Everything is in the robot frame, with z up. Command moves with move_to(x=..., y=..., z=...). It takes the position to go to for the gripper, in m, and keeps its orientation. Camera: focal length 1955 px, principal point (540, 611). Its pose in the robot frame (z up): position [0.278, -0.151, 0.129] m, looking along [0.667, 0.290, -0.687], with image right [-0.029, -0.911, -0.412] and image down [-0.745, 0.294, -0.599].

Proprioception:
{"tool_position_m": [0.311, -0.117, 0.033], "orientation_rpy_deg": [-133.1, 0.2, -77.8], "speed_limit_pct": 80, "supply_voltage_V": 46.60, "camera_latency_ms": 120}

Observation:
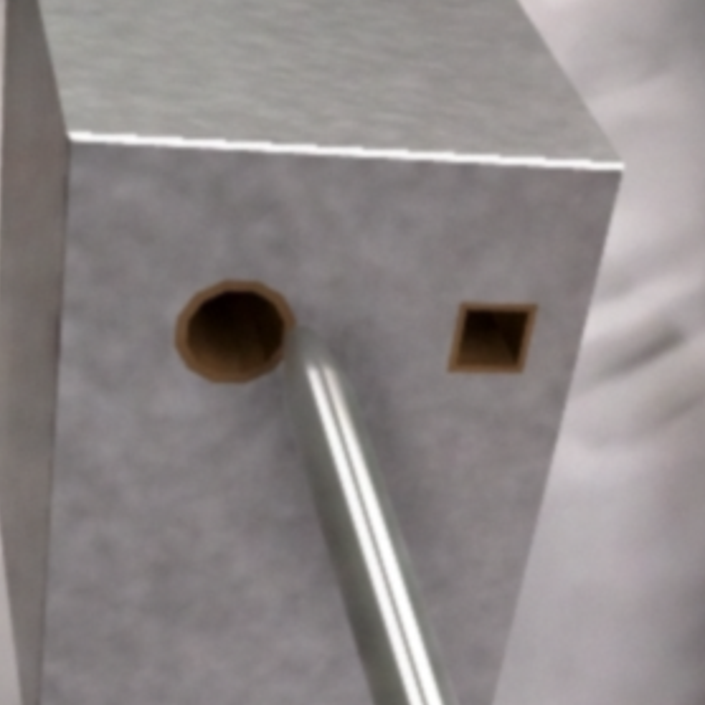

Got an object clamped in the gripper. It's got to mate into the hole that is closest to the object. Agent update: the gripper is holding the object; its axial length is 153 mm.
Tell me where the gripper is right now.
[0.311, -0.117, 0.033]
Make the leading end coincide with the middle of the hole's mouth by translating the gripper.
move_to(x=0.313, y=-0.112, z=0.034)
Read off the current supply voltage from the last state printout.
46.60 V
